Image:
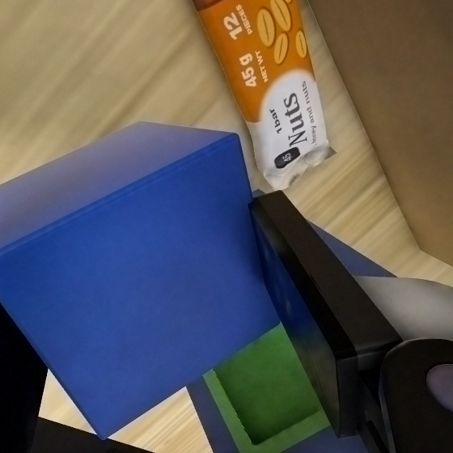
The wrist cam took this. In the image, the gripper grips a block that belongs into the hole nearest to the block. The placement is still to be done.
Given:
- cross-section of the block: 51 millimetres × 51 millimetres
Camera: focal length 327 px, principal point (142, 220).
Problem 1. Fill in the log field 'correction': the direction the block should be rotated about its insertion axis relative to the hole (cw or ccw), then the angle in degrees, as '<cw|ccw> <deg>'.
cw 9
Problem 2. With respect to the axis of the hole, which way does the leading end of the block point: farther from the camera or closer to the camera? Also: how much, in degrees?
closer, 5 degrees
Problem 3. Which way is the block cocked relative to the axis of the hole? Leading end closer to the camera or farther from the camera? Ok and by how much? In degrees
closer, 5 degrees
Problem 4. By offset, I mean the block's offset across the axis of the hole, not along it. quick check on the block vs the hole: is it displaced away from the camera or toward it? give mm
toward the camera, 5.2 mm
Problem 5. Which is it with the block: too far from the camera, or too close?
Too close to the camera, 5.2 mm.
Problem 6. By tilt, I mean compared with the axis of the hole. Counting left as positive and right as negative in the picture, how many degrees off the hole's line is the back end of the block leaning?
-4°
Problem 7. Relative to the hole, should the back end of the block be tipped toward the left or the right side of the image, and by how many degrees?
Toward the left side, 4 degrees
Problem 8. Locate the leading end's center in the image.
(155, 318)
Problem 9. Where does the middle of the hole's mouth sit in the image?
(279, 328)
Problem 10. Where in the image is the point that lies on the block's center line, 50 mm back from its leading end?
(87, 170)
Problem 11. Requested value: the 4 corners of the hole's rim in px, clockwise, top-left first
(182, 312), (296, 251), (425, 352), (253, 447)
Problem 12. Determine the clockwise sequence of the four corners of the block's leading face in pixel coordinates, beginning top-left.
(66, 313), (186, 246), (283, 324), (102, 444)
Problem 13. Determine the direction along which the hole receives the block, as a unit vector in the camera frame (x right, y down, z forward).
[0.40, 0.77, 0.50]
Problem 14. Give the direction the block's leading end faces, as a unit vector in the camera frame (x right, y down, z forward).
[0.34, 0.83, 0.44]
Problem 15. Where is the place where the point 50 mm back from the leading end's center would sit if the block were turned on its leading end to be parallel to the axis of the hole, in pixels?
(72, 182)
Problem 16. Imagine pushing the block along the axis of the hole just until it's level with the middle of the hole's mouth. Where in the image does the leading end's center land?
(192, 377)
